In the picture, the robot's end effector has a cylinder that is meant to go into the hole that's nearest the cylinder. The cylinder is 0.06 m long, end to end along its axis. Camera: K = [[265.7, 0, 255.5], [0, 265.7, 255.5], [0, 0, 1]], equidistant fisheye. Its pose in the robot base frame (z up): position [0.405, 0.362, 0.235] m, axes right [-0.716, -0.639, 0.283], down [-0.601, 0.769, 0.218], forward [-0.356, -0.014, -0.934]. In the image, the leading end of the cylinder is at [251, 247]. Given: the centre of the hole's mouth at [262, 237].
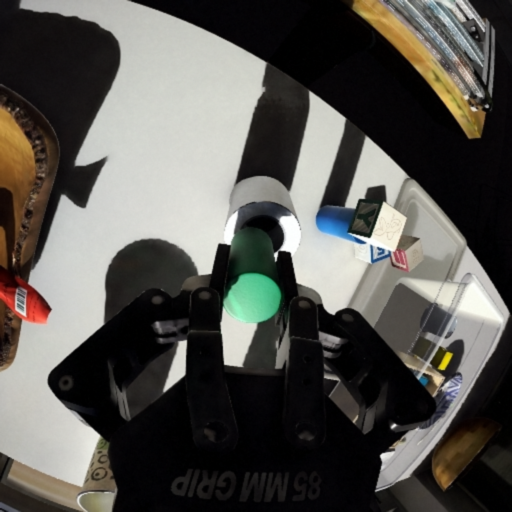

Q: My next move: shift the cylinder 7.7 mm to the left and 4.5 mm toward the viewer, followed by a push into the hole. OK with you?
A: No. That move goes the wrong way. Tilt the cylinder's tail end 9° away from the viewer, pivoting on its leading end. Shift the cylinder 7.7 mm to the right and 4.5 mm toward the viewer. Then guide it straight in.

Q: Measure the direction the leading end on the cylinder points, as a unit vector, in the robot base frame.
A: [-0.06, -0.32, -0.94]

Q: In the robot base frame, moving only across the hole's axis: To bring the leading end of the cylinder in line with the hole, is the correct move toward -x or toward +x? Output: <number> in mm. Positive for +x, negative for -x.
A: -2.3

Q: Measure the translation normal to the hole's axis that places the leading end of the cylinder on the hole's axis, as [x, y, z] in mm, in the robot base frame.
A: [-2.3, -7.9, 3.7]

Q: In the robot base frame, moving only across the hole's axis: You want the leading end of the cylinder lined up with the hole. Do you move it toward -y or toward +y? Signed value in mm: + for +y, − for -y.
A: -7.9

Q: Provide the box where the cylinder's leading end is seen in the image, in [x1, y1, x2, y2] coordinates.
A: [230, 227, 272, 267]

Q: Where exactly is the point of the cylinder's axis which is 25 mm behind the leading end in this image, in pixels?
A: [251, 264]

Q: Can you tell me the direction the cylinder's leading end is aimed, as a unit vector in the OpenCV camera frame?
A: [-0.02, -0.41, 0.91]

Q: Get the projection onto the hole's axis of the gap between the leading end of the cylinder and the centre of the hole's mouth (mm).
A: 5.7

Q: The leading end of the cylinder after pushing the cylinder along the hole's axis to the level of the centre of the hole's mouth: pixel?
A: [251, 243]

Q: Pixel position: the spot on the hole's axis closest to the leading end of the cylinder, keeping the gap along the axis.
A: [262, 241]

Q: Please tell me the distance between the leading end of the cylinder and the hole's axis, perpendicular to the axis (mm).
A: 9.0

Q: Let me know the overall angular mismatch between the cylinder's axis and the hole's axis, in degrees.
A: 9
